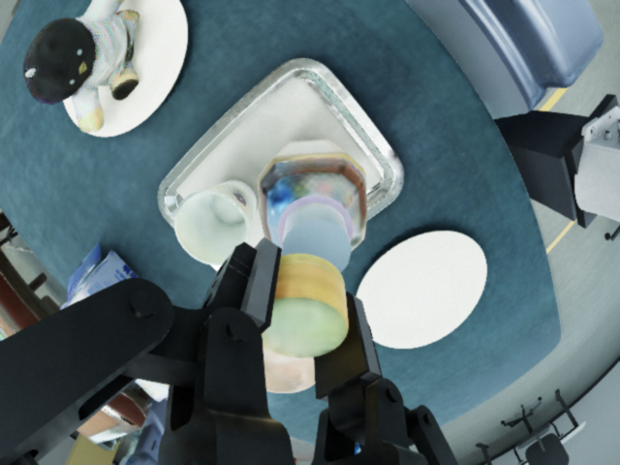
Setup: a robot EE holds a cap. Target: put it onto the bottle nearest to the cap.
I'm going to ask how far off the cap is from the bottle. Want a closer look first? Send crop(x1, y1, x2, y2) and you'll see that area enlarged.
crop(200, 200, 400, 400)
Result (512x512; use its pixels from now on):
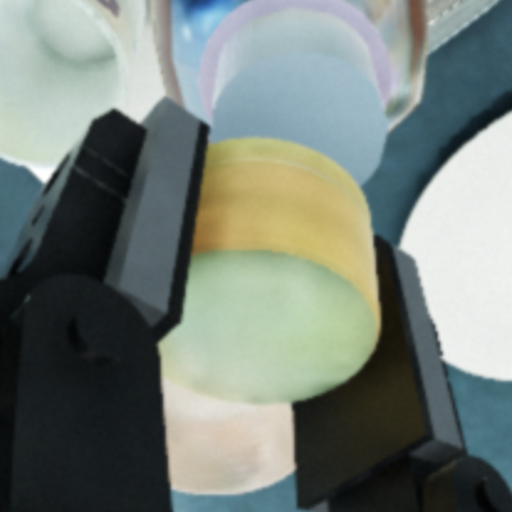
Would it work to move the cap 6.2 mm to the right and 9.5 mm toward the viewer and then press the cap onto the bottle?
Not yet. Tilt the cap's back end 6 deg toward the viewer, pivoting on its leading end. Then make that move, and guide it straight on.
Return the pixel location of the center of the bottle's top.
(299, 135)
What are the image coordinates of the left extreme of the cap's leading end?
(148, 224)
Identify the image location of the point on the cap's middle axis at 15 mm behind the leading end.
(252, 305)
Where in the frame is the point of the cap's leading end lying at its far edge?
(261, 301)
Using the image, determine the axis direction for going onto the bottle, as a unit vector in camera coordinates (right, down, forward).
[-0.01, -0.40, 0.91]
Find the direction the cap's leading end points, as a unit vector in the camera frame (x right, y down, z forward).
[0.02, -0.50, 0.86]
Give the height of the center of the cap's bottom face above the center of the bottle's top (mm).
10.3 mm
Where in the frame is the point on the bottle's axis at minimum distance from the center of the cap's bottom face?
(301, 170)
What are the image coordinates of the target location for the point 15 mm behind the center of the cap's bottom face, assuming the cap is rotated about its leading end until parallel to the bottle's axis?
(256, 296)
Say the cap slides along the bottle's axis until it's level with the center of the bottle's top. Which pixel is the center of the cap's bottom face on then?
(259, 189)
